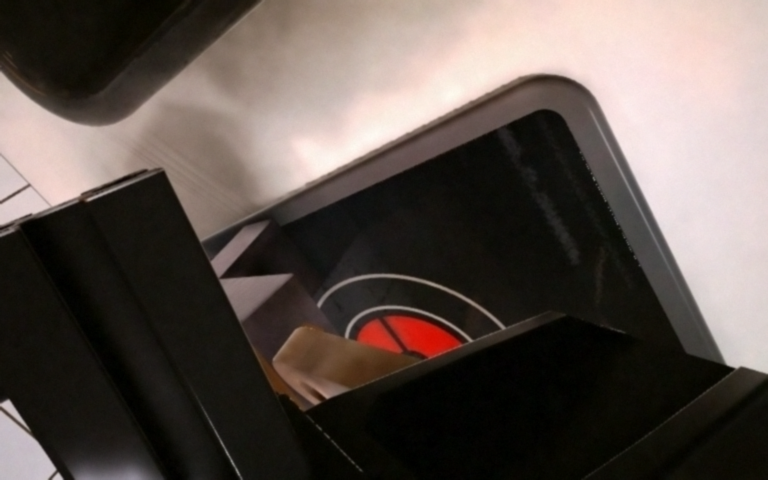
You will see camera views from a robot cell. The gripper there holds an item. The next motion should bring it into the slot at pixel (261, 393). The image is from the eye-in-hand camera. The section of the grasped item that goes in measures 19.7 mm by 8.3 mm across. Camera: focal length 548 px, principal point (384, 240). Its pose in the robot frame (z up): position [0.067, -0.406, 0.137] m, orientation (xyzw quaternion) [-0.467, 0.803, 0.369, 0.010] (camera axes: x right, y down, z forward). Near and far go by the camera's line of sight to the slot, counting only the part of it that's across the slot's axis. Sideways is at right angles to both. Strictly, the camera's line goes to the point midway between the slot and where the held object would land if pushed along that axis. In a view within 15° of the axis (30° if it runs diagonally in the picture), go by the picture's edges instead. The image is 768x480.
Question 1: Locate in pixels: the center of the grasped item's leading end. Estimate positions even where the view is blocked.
(298, 365)

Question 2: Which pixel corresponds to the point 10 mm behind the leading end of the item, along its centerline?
(326, 375)

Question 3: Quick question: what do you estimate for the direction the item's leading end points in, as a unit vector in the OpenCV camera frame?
[-0.65, -0.01, 0.76]

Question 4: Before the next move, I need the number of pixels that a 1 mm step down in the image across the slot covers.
4.7

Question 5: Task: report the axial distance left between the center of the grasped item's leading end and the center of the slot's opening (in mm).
14

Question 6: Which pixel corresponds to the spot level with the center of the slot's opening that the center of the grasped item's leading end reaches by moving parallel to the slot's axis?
(269, 359)

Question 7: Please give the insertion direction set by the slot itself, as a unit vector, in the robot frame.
[0.00, 0.95, -0.33]

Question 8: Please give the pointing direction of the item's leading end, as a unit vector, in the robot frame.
[0.12, 0.94, -0.32]

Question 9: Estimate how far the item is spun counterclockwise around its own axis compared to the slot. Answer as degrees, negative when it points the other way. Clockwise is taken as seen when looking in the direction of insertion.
8

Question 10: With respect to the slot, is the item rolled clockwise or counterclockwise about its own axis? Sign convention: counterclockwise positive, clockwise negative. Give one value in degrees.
8

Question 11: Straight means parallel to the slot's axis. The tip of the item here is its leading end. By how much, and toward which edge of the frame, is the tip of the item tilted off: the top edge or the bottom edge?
3° toward the top edge

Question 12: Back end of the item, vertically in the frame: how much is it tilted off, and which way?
3°, down

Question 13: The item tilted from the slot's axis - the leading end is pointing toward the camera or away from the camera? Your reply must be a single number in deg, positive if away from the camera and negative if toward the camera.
-6
